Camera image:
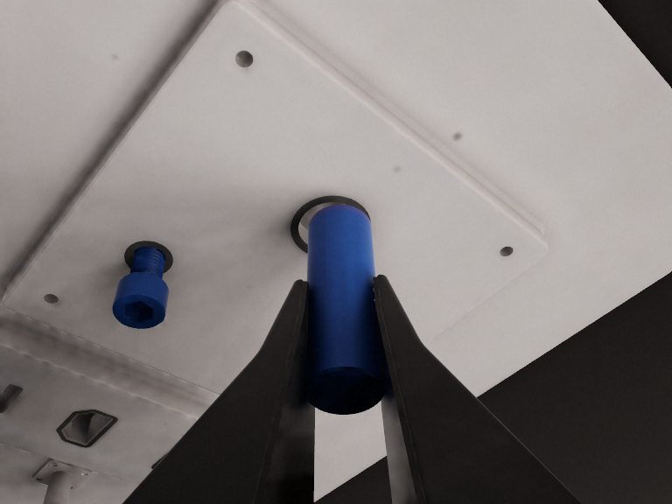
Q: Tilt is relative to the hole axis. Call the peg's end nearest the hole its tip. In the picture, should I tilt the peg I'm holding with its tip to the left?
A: Yes
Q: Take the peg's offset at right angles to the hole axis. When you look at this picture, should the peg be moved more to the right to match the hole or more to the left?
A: left
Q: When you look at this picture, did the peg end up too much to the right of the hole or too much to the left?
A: right
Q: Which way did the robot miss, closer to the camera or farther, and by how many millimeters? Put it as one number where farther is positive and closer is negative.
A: -4.9 mm
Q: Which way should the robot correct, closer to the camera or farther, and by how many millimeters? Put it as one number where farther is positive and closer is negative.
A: +4.9 mm
